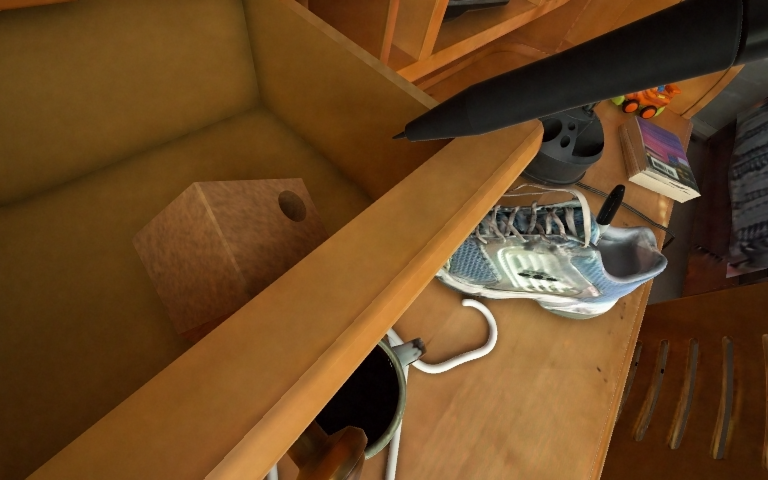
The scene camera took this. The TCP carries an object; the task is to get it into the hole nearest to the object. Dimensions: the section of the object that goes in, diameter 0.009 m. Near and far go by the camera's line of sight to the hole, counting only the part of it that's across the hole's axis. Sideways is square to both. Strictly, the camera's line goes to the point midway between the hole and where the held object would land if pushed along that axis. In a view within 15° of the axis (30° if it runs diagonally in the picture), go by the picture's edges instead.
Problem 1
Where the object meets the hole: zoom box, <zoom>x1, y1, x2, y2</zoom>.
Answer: <zoom>190, 0, 550, 360</zoom>
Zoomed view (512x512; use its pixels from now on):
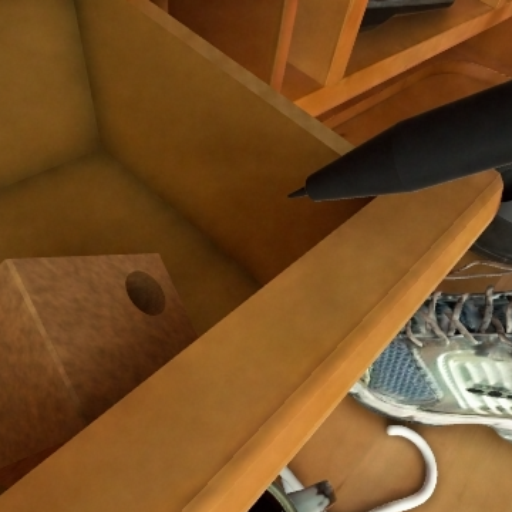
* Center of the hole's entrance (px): (146, 293)
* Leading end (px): (288, 196)
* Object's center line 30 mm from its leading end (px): (488, 126)
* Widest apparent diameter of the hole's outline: 51 px
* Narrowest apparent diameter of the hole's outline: 32 px
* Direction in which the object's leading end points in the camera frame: [-0.75, 0.03, 0.66]
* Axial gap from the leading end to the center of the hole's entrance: 33.3 mm
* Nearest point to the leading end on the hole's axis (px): (286, 206)
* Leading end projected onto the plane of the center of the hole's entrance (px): (152, 282)
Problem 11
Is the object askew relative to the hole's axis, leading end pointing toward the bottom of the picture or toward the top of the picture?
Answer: Up
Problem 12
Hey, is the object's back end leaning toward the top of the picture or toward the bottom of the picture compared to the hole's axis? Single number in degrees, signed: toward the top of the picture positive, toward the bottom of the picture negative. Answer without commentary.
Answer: -10
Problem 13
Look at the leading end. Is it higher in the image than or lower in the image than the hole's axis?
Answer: Higher
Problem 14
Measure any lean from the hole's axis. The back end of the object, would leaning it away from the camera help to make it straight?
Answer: Yes
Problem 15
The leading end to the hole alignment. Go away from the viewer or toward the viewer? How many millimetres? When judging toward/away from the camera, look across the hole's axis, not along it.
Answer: Toward, 3.4 mm
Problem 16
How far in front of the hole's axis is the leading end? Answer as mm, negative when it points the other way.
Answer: -3.4
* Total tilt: 23°
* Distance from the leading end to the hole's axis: 3.6 mm
